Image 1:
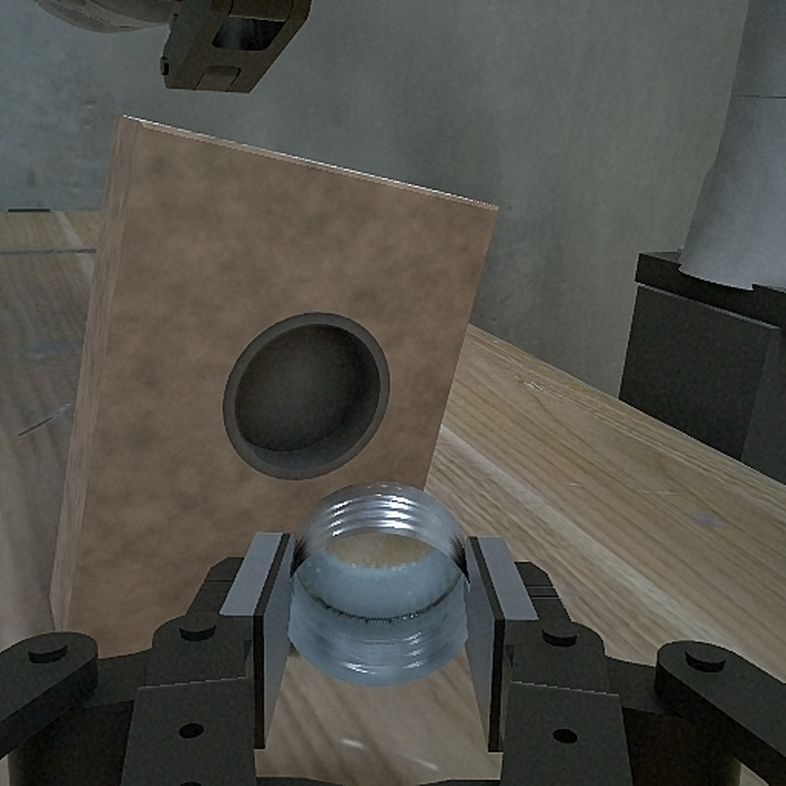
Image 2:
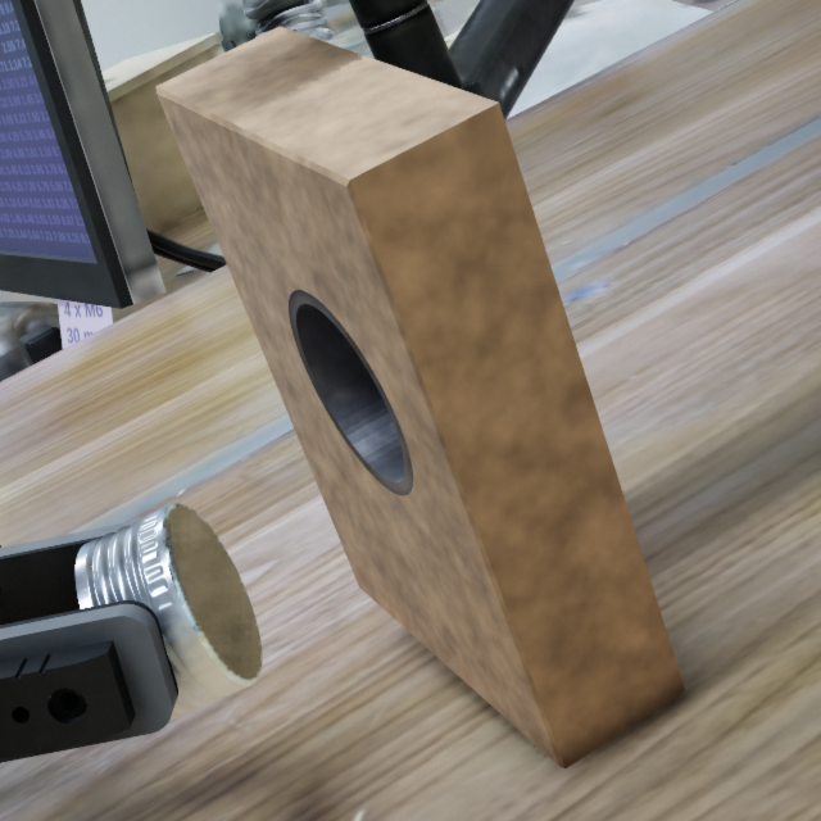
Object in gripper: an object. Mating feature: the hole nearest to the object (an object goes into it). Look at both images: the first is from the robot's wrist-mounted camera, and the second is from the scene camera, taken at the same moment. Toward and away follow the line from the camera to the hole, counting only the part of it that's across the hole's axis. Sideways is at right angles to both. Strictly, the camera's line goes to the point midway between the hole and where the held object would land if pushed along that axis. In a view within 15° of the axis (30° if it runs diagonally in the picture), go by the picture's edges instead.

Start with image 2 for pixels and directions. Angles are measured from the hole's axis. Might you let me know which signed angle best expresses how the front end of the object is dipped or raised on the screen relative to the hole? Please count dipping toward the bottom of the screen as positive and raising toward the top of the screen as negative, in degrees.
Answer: +5°
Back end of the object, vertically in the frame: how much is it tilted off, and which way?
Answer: 5°, up
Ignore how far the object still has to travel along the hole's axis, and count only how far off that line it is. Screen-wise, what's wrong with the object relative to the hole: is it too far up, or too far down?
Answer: It's too far down on the screen.
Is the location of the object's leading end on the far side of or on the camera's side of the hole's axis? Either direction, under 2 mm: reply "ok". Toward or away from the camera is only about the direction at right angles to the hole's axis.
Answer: Far side
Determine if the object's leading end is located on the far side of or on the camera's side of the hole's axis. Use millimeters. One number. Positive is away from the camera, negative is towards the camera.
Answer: 5.8
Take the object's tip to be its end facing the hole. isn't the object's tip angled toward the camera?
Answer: yes
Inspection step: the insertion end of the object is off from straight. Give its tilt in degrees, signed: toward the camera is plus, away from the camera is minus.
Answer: 26°
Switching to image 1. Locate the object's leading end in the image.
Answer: [379, 553]
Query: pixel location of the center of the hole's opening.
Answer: [310, 399]
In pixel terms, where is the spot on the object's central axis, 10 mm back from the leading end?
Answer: [379, 584]
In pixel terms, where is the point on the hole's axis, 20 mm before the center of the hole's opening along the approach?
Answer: [345, 431]
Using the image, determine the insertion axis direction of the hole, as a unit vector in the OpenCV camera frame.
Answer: [-0.46, -0.34, 0.82]
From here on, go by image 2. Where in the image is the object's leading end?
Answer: [217, 591]
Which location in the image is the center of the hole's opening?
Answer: [349, 393]
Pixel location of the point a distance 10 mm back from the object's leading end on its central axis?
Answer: [168, 613]
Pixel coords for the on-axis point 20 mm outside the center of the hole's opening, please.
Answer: [254, 446]
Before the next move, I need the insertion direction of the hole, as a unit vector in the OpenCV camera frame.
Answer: [0.84, -0.47, 0.28]
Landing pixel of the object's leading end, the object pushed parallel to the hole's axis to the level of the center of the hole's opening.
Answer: [394, 489]
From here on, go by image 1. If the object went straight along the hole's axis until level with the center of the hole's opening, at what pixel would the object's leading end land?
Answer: [311, 475]
